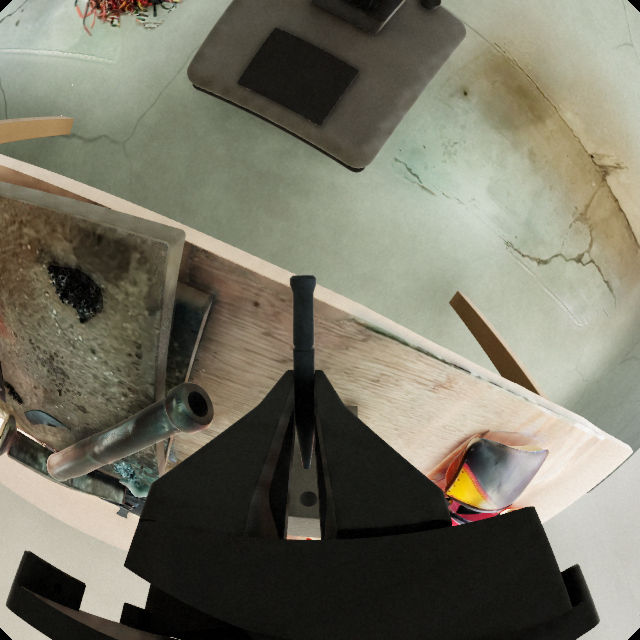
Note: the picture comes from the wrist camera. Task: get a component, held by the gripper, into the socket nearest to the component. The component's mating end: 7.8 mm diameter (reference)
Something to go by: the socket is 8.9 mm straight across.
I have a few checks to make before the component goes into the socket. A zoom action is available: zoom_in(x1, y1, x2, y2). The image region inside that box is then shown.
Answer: zoom_in(230, 380, 370, 520)
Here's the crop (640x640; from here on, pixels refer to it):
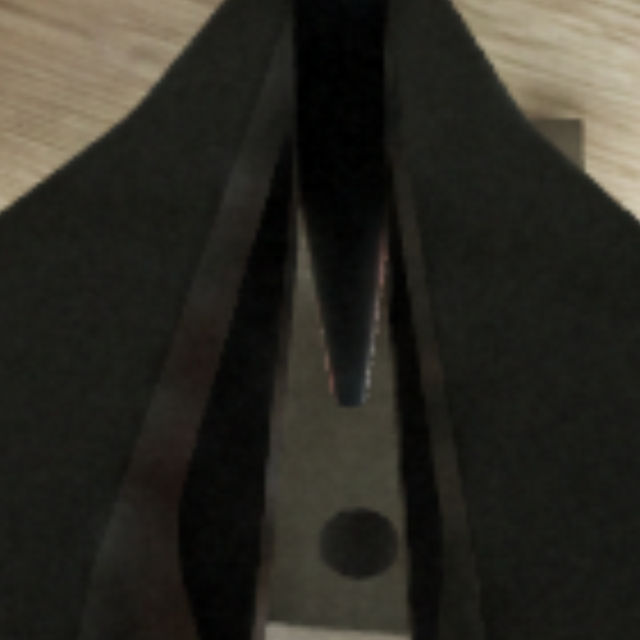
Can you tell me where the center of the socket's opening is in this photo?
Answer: x=358, y=543
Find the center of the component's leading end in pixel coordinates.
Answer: x=350, y=397
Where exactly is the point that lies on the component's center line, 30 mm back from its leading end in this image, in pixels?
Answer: x=343, y=113
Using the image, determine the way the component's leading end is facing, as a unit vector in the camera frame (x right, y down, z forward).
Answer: [0.00, 0.98, 0.18]
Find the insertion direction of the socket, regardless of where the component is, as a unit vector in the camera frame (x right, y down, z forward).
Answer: [0.00, 0.85, 0.52]
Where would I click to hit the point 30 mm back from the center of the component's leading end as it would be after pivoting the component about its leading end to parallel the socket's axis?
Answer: x=339, y=198
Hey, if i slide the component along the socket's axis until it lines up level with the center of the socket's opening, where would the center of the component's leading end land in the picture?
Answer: x=358, y=543
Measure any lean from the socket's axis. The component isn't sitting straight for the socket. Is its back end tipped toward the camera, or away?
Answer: Away
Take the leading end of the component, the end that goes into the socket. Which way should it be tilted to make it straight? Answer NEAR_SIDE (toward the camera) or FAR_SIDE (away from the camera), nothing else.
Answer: FAR_SIDE
